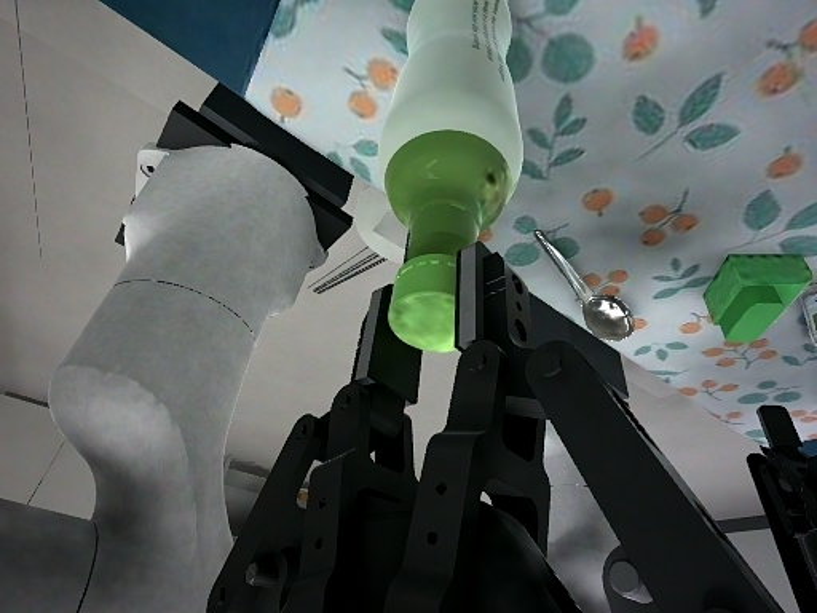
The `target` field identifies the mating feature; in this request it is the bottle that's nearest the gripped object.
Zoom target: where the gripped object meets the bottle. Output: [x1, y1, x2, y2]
[350, 150, 550, 350]
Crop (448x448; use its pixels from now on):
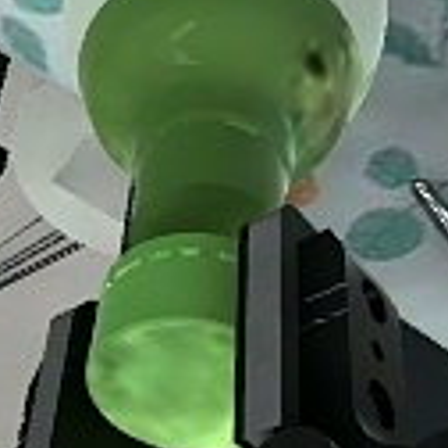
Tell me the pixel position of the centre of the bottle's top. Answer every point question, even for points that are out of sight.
[206, 241]
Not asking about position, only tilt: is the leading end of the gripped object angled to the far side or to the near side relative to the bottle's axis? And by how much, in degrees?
far side, 3 degrees
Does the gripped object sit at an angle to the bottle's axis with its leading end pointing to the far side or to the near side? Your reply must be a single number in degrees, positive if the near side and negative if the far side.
-3
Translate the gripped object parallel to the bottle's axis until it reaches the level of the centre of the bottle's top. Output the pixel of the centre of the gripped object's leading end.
[206, 232]
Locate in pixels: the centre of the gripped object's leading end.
[200, 307]
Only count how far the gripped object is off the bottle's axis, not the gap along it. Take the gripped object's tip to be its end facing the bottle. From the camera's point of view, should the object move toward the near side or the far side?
Toward the far side.
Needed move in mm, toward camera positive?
-2 mm
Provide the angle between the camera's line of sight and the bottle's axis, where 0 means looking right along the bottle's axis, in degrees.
46 degrees
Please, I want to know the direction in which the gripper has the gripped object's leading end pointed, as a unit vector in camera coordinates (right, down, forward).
[0.14, -0.75, 0.65]
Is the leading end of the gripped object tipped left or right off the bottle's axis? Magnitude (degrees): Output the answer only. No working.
right, 2 degrees
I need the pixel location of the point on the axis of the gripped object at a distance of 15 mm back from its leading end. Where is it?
[190, 384]
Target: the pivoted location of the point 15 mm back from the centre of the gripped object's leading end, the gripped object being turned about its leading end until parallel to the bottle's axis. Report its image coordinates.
[194, 388]
